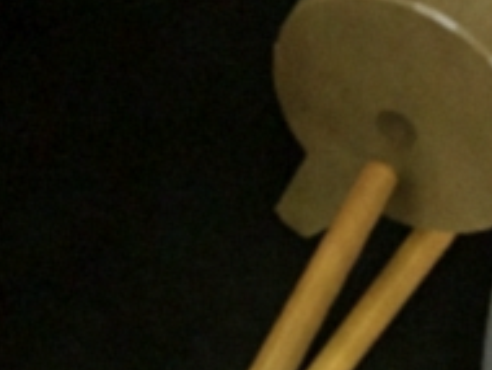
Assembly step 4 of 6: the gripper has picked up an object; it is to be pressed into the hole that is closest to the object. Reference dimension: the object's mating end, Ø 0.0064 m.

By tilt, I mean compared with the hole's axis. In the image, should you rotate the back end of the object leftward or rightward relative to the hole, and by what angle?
Leftward, 6°

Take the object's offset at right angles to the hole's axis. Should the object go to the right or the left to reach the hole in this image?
The left

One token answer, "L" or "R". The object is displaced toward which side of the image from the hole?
R

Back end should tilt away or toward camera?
toward
